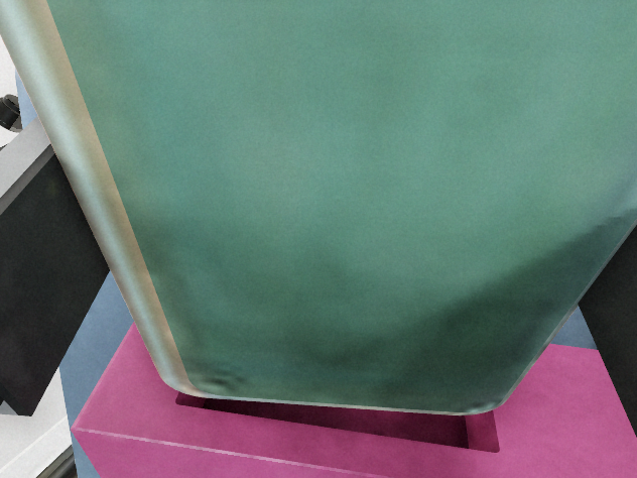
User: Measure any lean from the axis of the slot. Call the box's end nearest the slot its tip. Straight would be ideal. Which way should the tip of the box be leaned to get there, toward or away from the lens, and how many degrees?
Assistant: Toward the lens, 6°

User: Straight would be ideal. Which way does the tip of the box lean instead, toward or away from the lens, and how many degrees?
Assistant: Away from the lens, 6°

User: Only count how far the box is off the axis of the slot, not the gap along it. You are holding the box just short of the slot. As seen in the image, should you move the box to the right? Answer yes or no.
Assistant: Yes

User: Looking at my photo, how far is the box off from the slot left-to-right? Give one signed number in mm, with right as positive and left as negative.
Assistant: -2 mm

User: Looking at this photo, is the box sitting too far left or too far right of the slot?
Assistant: It's sitting too far left.

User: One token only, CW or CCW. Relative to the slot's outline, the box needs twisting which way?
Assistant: CW

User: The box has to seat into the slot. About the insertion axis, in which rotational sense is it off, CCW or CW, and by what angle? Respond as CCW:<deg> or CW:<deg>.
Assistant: CCW:5
